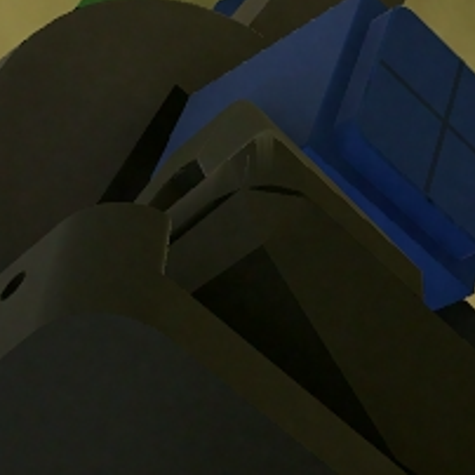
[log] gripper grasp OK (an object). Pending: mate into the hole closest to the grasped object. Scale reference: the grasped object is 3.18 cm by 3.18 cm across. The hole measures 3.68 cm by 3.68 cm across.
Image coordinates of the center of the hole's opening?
[212, 242]

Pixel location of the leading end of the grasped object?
[233, 233]

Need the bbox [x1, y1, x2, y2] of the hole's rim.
[63, 83, 337, 411]

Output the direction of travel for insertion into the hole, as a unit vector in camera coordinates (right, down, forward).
[-0.67, 0.36, 0.65]

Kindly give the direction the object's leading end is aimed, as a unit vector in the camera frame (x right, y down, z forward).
[-0.72, 0.39, 0.58]

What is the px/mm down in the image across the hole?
6.6

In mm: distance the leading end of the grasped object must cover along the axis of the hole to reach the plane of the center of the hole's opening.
5.6 mm

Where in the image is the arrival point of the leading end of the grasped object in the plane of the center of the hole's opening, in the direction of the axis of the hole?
[211, 244]

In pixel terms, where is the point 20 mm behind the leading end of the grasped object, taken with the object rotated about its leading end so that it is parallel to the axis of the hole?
[317, 190]

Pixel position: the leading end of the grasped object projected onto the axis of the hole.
[234, 231]

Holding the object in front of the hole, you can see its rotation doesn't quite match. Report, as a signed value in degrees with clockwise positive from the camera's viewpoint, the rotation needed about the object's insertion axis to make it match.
+4 degrees

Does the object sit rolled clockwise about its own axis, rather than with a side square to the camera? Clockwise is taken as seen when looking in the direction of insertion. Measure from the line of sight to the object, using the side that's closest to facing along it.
No

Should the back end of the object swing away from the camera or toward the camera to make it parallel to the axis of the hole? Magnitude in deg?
Toward, 5°

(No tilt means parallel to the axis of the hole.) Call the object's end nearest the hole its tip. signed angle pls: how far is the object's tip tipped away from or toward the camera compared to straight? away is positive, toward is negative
-5°
